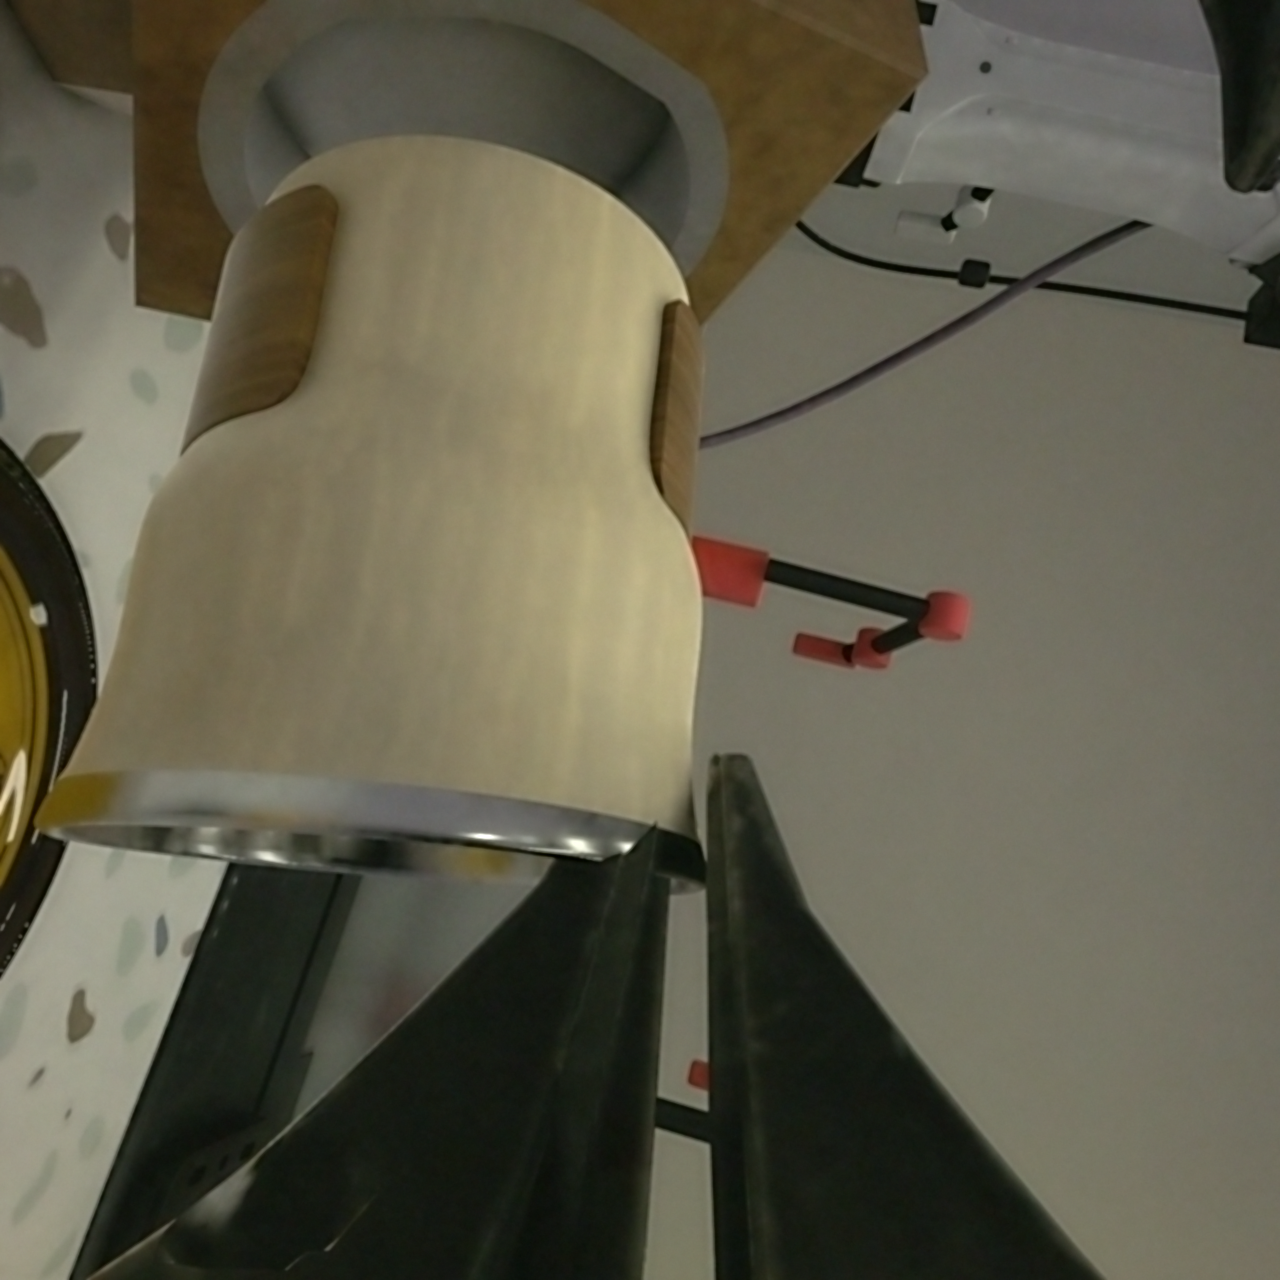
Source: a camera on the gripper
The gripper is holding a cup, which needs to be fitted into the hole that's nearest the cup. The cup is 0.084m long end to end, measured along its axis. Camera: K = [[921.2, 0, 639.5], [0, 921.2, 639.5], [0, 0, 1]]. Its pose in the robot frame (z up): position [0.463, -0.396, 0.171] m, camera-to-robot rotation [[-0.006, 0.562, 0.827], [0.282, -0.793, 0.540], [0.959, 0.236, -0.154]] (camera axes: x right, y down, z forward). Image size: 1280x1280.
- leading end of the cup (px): (480, 303)
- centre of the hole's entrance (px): (476, 203)
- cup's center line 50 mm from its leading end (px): (434, 610)
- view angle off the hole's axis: 48 deg
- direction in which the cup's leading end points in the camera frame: [0.07, -0.95, 0.31]
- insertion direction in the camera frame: [-0.07, -0.96, 0.29]
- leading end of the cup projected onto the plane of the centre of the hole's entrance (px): (478, 180)
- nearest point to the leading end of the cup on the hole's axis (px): (479, 323)
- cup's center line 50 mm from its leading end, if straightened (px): (488, 613)
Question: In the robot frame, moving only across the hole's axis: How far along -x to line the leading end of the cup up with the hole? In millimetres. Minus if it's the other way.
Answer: -4.7
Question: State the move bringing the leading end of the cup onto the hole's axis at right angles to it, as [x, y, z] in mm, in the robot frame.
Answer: [4.7, 1.1, -1.3]
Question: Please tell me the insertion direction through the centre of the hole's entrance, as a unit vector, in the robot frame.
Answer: [-0.30, 0.89, -0.34]
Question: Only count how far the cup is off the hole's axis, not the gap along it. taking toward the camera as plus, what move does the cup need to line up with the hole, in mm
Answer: -5.0 mm
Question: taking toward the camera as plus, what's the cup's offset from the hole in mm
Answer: +5.0 mm
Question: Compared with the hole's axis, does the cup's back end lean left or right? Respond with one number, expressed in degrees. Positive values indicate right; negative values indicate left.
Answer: -8
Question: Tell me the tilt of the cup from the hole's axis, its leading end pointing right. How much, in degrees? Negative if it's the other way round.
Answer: 8
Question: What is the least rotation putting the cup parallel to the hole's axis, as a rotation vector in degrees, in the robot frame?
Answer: [-8, -2, 2]
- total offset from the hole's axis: 5.0 mm
